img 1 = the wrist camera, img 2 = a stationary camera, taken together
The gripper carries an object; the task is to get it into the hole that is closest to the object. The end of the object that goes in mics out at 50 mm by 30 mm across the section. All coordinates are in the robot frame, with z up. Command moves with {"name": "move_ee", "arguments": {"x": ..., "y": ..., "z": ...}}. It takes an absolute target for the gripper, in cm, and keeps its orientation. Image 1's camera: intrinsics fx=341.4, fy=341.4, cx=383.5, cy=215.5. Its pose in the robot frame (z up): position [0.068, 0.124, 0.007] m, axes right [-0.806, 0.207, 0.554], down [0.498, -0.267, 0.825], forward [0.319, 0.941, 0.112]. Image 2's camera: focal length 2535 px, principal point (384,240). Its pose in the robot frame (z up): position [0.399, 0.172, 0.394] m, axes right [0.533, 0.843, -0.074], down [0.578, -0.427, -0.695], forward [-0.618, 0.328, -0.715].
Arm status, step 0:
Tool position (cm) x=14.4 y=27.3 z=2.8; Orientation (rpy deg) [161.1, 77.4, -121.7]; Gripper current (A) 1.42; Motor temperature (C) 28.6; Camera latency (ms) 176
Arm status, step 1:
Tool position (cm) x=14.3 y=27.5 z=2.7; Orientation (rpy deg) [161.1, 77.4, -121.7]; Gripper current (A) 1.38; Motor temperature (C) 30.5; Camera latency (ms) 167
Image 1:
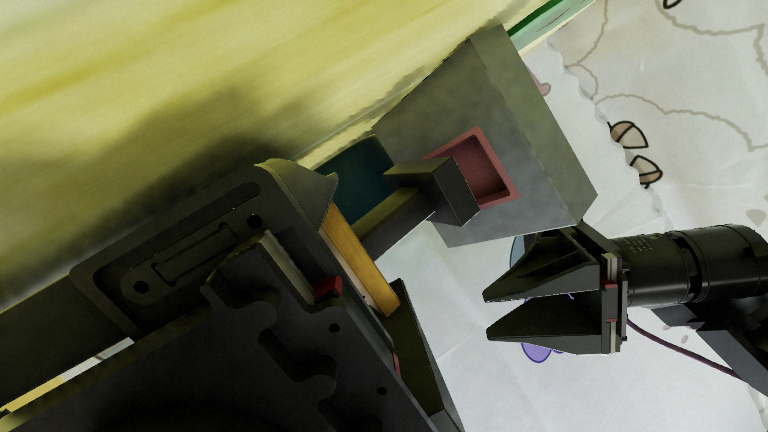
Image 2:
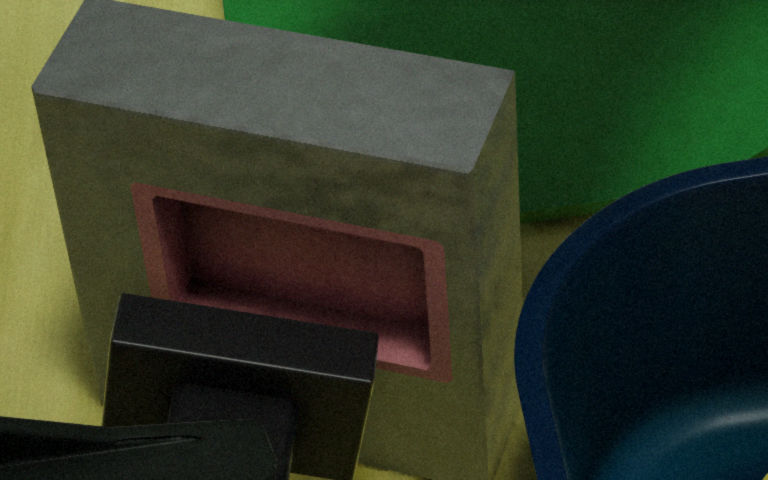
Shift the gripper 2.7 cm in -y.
{"name": "move_ee", "arguments": {"x": 14.3, "y": 24.8, "z": 2.7}}
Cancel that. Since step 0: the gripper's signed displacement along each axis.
x=-0.1 y=0.2 z=-0.1
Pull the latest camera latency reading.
167 ms
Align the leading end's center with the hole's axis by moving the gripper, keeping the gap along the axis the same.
{"name": "move_ee", "arguments": {"x": 14.7, "y": 27.8, "z": 3.3}}
